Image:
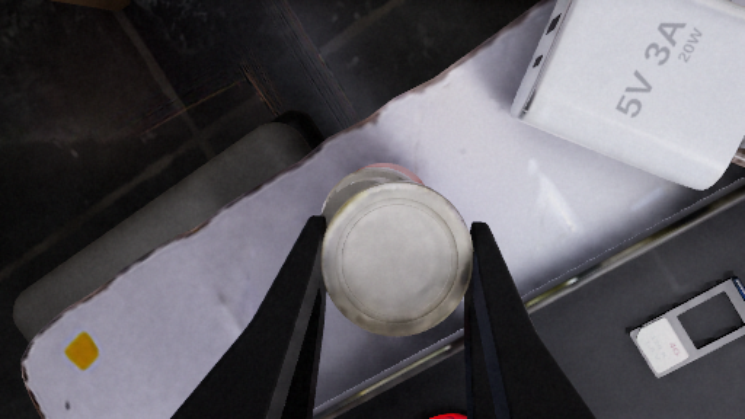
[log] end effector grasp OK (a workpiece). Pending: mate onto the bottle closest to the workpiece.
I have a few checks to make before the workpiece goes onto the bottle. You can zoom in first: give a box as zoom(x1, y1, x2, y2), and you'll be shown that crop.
zoom(280, 100, 540, 360)
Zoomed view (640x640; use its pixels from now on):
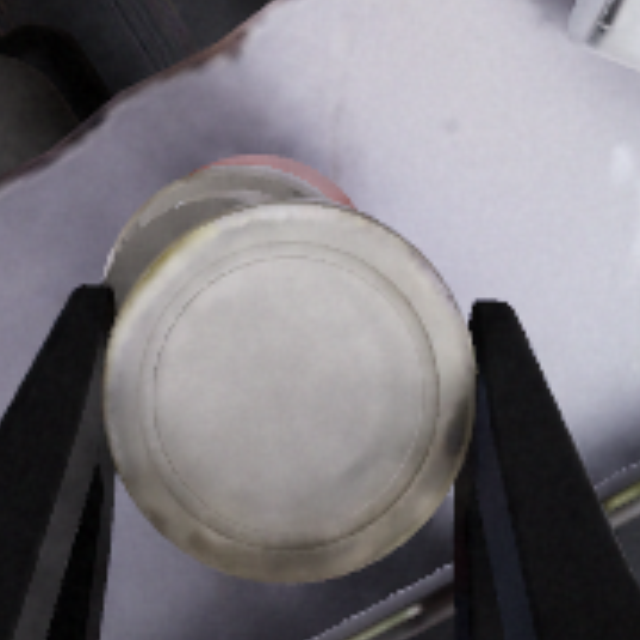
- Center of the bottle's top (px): (222, 330)
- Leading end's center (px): (289, 375)
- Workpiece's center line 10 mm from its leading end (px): (287, 396)
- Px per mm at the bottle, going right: 10.7
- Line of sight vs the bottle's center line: 14 deg
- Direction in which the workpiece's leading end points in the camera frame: [0.06, -0.10, 0.99]
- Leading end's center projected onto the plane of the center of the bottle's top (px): (292, 365)
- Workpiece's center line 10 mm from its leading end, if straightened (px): (279, 404)
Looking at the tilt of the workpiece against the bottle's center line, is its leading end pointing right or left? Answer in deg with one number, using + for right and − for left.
-4
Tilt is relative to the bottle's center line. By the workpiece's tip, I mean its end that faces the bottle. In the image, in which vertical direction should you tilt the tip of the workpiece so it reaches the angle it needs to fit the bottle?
Up
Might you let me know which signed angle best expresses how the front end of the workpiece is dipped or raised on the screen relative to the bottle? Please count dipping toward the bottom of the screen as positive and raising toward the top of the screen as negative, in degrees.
+4°
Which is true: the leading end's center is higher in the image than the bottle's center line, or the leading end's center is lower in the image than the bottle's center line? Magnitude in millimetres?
Lower, 3 mm
